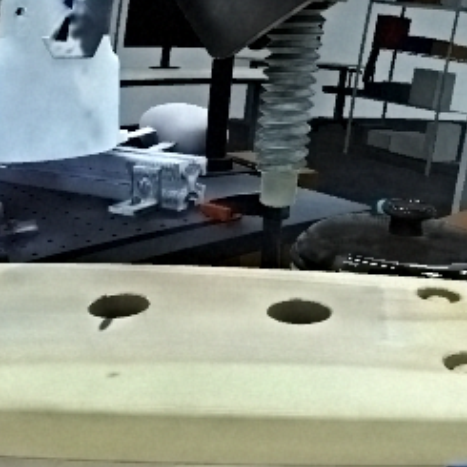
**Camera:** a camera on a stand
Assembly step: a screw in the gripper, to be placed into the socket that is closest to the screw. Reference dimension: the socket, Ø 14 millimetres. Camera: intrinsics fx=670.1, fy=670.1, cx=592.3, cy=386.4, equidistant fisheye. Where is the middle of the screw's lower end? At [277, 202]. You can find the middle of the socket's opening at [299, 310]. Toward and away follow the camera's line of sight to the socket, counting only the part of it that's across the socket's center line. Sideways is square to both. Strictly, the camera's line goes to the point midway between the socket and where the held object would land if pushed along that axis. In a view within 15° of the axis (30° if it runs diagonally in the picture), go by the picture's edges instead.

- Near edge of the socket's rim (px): [299, 323]
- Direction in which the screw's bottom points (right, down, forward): [-0.22, 0.85, 0.47]
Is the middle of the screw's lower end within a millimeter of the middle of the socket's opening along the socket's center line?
No
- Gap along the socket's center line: 22.2 mm
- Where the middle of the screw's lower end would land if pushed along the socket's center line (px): [271, 304]
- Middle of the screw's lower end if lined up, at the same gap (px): [306, 207]
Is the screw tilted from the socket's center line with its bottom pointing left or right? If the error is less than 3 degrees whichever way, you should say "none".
none
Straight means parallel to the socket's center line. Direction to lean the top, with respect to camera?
Away from the camera.
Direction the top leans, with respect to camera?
Toward the camera.
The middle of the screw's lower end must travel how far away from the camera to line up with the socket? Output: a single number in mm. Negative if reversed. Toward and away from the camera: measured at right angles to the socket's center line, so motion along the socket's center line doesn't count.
-3.3
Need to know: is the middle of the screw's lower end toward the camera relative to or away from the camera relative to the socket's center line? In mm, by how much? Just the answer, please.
Away, 3.3 mm
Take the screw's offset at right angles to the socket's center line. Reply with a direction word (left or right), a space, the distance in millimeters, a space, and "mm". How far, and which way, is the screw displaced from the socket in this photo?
left 6.1 mm
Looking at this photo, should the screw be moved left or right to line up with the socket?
It should be moved right.
